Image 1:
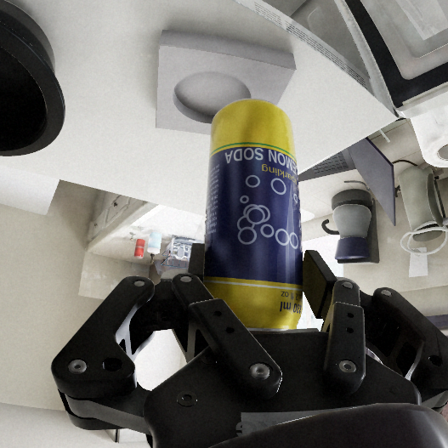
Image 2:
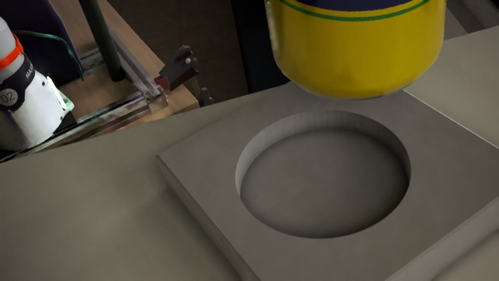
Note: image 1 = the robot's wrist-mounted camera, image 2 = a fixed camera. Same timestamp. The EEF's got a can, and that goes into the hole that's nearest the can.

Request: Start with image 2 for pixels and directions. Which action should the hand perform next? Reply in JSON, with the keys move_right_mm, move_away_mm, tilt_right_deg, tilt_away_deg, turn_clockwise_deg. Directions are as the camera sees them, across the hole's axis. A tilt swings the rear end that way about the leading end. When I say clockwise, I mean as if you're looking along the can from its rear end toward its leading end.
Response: {"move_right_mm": -14.8, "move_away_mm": -27.4, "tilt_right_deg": 1, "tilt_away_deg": -1, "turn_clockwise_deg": 0}

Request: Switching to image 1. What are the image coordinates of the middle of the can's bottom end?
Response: [251, 121]

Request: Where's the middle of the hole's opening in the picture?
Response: [211, 99]

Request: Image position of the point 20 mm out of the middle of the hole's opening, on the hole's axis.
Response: [210, 118]

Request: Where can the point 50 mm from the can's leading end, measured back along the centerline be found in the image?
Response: [252, 180]

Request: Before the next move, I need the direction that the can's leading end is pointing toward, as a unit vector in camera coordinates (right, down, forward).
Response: [0.09, -0.94, 0.33]

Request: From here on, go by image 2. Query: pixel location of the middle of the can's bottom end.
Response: [355, 58]

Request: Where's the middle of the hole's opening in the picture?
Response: [320, 167]

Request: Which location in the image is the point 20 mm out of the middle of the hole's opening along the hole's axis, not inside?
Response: [316, 126]

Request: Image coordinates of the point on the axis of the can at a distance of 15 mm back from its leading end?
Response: [354, 22]

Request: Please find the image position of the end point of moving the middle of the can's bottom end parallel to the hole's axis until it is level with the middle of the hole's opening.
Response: [357, 114]

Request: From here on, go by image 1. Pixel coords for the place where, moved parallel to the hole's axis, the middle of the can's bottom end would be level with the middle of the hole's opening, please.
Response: [250, 95]
